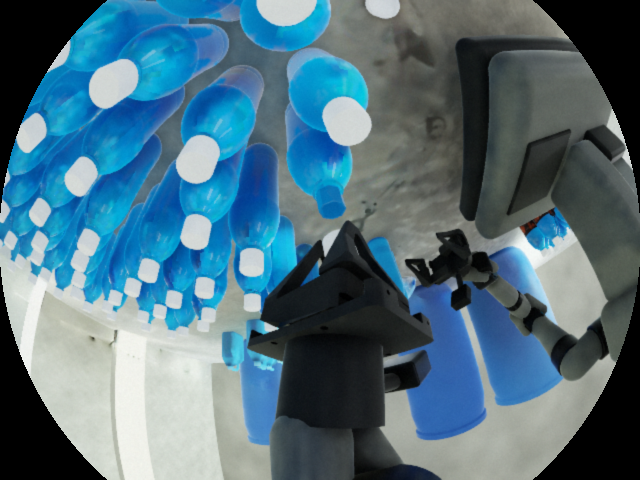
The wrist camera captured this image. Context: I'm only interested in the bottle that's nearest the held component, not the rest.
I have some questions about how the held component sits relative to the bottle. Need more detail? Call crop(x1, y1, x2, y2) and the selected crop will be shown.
crop(290, 170, 390, 270)
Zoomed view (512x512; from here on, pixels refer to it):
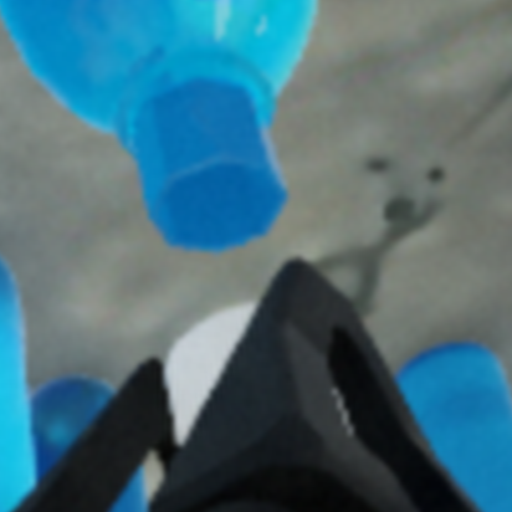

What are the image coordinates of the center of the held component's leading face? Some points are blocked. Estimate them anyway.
[255, 360]

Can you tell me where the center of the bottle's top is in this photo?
[218, 206]

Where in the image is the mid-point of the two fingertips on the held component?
[243, 331]

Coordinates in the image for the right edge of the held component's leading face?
[344, 339]

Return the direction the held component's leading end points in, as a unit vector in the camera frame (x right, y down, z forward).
[-0.14, -0.79, 0.59]

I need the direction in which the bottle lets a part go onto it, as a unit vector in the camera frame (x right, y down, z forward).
[-0.14, -0.80, 0.58]

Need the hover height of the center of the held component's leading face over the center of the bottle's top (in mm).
28.6

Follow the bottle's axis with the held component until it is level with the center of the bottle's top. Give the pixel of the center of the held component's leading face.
[224, 236]

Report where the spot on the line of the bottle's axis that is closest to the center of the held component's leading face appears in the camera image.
[250, 332]

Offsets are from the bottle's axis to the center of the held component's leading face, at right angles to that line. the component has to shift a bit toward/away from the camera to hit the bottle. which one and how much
toward, 8.3 mm

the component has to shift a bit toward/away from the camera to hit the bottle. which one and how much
toward, 8.3 mm

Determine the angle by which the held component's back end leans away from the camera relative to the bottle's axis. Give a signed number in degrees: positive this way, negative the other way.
-1

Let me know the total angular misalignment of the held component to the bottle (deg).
1
